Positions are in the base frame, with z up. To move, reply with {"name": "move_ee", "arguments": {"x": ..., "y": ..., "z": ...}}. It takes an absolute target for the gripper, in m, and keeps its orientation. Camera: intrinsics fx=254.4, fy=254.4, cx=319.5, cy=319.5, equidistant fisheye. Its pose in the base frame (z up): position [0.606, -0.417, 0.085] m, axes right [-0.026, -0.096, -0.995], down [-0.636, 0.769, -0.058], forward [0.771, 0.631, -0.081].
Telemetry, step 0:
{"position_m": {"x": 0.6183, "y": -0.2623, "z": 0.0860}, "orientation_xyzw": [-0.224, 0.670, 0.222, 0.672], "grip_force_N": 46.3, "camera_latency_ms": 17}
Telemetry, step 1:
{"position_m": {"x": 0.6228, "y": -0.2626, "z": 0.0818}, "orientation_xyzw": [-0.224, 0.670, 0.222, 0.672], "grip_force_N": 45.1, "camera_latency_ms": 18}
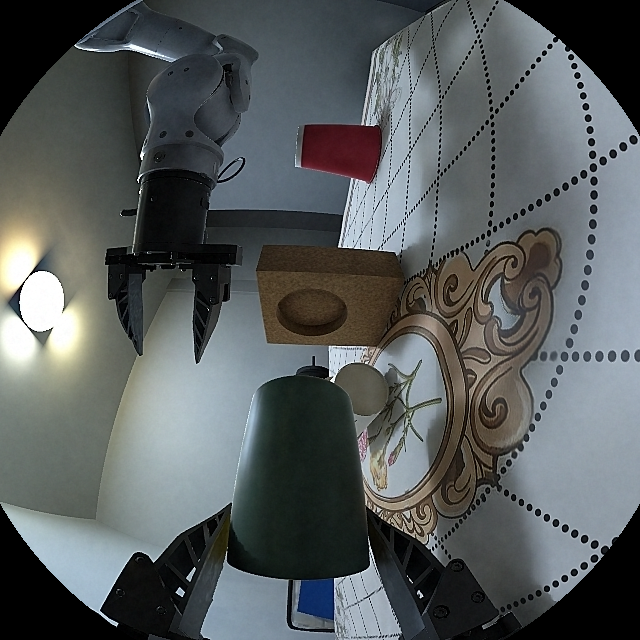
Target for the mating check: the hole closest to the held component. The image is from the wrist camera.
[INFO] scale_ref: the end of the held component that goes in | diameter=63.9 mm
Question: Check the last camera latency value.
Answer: 18 ms
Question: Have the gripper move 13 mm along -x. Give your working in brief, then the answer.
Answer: Now at {"x": 0.6228, "y": -0.2626, "z": 0.0818}
Move by {"x": -0.0130, "y": 0.0000, "z": 0.0000}
x: 0.6228 - 0.0130 = 0.6098
y: -0.2626 + 0.0000 = -0.2626
z: 0.0818 + 0.0000 = 0.0818
So: {"name": "move_ee", "arguments": {"x": 0.6098, "y": -0.2626, "z": 0.0818}}
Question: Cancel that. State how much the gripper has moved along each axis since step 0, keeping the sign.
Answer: {"x": 0.0045, "y": -0.0003, "z": -0.0042}
